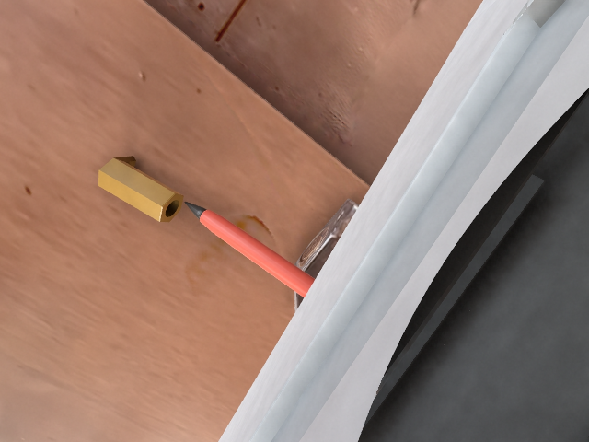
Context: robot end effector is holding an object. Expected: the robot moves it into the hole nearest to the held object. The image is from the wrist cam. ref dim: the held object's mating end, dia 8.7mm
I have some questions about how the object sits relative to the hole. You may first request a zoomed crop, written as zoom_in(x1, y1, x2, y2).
zoom_in(150, 150, 250, 250)
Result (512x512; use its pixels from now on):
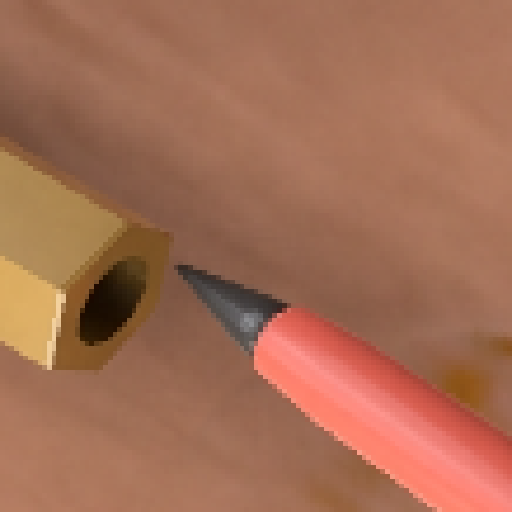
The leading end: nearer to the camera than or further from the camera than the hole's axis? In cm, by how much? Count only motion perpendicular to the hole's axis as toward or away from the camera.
Further, 0.1 cm
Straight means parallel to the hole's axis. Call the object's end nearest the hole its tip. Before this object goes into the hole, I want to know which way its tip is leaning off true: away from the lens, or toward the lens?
Away from the lens
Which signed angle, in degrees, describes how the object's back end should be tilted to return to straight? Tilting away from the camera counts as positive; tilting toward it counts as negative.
+10°
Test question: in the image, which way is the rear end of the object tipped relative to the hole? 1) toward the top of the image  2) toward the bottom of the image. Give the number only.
2
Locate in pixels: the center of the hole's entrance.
(113, 301)
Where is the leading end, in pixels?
(177, 266)
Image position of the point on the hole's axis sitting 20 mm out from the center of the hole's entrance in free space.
(288, 403)
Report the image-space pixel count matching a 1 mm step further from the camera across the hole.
4.9
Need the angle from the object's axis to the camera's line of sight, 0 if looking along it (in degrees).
55°
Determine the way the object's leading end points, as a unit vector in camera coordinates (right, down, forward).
[-0.82, -0.51, 0.27]
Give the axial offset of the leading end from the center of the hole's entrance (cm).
0.3 cm
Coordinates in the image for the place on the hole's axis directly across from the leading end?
(138, 315)
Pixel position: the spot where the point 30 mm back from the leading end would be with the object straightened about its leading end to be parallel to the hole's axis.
(439, 418)
